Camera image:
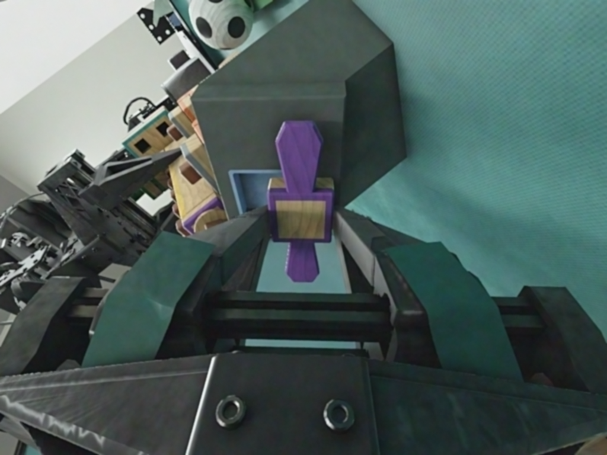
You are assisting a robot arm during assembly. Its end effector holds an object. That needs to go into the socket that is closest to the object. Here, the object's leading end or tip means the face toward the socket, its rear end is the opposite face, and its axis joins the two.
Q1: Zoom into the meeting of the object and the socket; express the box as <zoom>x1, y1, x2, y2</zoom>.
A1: <zoom>220, 60, 470, 310</zoom>
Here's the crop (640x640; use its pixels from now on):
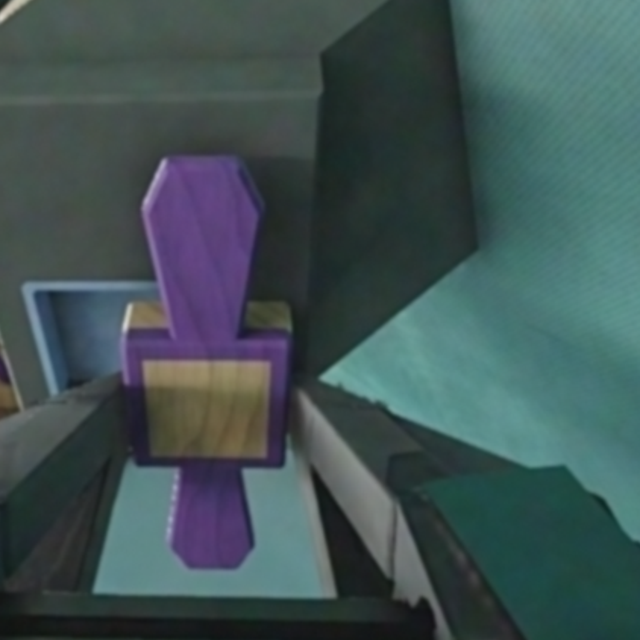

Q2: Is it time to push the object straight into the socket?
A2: Not yet. Tilt the object's rear end 8.3 deg further from the camera, pivoting on its leading end. Move the object 18 mm to the left and 4 mm further from the camera. Then slide it straight in.

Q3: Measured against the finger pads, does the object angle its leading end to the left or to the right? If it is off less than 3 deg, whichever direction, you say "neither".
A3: neither

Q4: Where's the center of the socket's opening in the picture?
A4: (126, 353)

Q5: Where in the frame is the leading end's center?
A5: (210, 364)

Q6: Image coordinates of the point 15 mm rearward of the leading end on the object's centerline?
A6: (207, 408)

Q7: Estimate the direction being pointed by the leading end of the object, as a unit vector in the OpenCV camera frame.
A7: [0.03, -0.63, 0.77]

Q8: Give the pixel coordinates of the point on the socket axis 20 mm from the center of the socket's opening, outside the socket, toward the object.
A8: (113, 421)

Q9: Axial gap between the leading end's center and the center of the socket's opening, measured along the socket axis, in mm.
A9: 4 mm

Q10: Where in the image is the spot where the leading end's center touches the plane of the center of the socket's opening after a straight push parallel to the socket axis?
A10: (211, 350)
